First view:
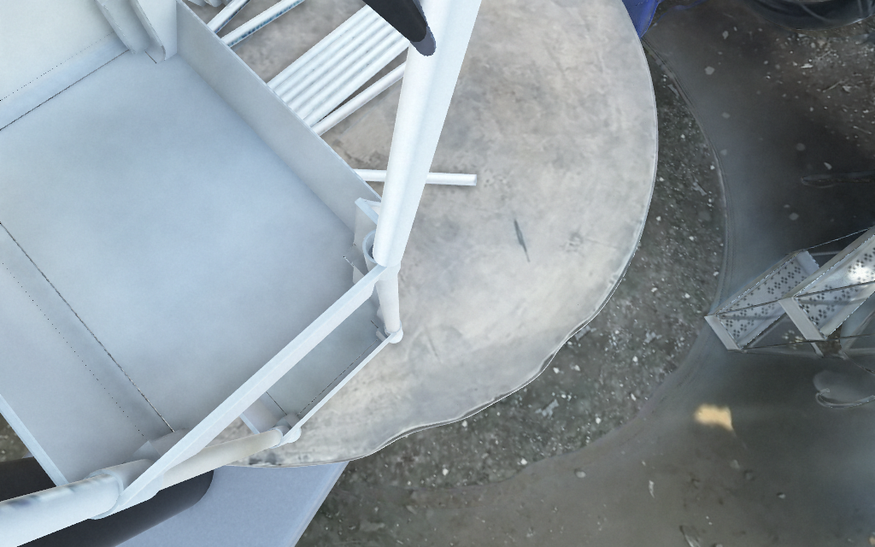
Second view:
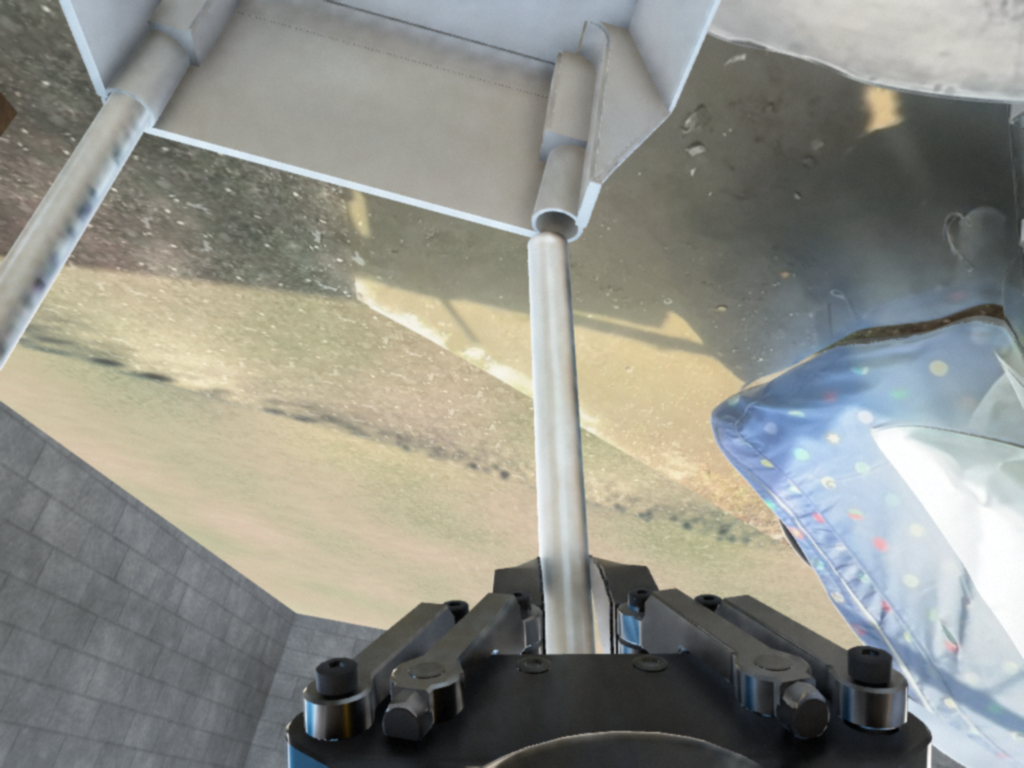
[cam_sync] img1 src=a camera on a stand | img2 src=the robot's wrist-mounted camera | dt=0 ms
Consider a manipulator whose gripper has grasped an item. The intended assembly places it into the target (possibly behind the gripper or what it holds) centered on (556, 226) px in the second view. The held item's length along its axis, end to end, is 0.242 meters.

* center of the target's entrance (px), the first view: (381, 245)
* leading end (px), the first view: (387, 253)
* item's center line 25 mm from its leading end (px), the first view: (394, 225)
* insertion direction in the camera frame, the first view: [-0.07, 0.26, 0.96]
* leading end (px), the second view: (547, 244)
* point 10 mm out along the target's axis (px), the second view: (551, 248)
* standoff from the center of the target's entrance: 4 mm
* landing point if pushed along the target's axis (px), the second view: (549, 235)
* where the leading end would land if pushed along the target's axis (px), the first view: (387, 256)
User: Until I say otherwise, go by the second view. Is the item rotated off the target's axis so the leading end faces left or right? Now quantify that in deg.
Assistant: 13° left
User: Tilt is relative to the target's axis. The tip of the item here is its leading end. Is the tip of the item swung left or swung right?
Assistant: It's swung left.
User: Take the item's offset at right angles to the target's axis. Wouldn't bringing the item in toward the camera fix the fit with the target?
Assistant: Yes
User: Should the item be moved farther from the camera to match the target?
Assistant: No
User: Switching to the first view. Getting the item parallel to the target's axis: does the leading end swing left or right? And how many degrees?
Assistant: 10° right
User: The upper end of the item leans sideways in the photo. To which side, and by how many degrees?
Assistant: Right, 10°
